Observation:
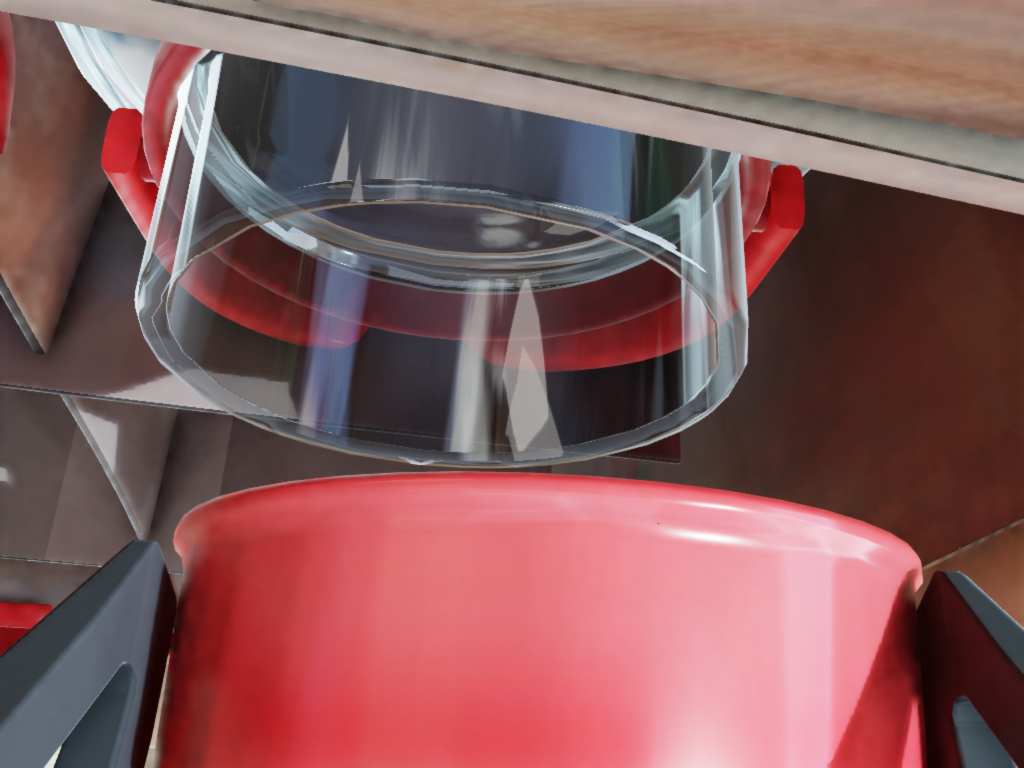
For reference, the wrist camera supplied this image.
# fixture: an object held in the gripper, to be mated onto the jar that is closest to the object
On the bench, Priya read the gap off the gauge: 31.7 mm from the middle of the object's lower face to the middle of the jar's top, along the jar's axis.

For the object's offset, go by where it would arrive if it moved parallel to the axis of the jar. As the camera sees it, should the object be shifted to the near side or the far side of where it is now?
the near side
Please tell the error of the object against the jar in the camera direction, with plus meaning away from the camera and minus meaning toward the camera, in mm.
+3 mm
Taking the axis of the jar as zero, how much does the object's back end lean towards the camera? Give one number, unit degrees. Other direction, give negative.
-4.1
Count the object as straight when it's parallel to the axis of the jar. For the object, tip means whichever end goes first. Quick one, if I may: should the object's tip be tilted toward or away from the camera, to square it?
Away
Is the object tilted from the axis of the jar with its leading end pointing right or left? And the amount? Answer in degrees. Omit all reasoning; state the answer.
Right, 0.4°
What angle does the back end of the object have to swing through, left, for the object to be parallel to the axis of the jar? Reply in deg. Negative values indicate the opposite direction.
-0.4
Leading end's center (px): (542, 566)
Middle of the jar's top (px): (445, 367)
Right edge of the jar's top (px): (741, 384)
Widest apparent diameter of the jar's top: 611 px
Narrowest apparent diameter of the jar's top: 270 px
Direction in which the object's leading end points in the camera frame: [0.05, -0.94, 0.35]
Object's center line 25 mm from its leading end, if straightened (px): (537, 735)
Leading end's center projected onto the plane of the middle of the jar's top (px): (548, 381)
